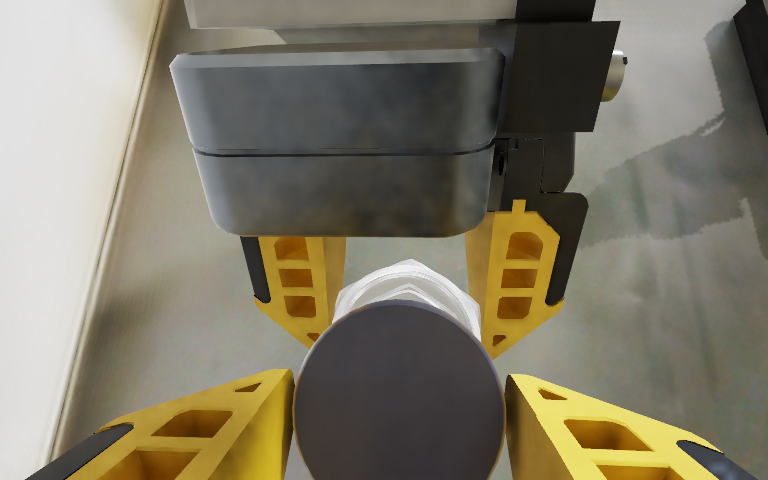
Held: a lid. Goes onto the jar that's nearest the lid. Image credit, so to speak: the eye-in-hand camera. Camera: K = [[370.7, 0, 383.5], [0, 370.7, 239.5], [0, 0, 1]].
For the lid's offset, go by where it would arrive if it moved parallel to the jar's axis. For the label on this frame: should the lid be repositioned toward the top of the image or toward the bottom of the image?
Top
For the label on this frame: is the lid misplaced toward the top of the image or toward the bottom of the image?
Bottom
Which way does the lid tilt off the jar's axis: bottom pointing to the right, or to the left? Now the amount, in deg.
Right, 1°
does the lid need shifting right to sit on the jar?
yes
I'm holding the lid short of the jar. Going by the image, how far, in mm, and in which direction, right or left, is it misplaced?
1.8 mm, left
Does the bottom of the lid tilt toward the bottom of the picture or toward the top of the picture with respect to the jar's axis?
Up
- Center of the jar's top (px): (404, 339)
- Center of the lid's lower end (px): (398, 400)
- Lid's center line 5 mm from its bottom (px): (397, 405)
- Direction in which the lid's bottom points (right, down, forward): [0.07, 0.20, 0.98]
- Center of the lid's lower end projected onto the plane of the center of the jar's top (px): (398, 395)
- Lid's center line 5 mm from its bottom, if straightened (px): (398, 403)
